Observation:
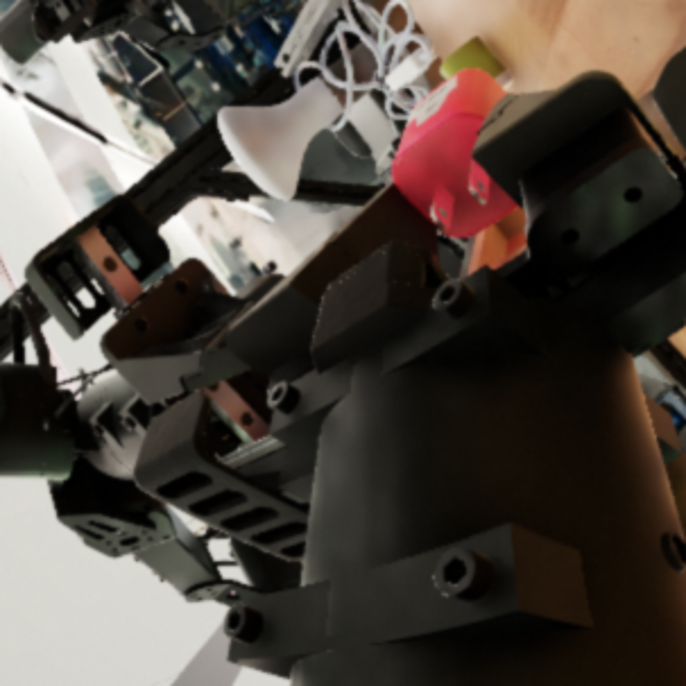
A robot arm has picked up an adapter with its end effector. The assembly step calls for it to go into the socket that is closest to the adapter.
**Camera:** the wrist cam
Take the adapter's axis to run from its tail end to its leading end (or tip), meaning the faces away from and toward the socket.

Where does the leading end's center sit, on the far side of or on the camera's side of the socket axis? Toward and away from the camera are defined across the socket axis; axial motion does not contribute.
Far side
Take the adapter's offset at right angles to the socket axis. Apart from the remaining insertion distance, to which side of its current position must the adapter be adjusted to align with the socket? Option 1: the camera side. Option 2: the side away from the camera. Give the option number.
1
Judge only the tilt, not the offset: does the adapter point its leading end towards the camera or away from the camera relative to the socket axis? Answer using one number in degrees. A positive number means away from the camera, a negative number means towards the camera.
6
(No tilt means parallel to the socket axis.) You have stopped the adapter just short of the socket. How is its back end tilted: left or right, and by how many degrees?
Left, 4°
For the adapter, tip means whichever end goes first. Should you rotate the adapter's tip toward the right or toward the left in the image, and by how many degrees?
Toward the left, 4°
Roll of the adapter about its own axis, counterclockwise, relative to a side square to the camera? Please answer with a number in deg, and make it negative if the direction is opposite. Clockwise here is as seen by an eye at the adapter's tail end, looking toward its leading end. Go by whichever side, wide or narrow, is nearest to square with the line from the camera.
-20
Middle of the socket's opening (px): (526,215)
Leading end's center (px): (501,187)
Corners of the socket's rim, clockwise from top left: (487,216), (570,162), (575,213), (476,274)
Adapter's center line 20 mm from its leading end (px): (459,141)
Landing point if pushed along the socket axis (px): (522,212)
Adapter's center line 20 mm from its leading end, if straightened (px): (462,137)
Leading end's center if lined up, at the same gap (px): (506,189)
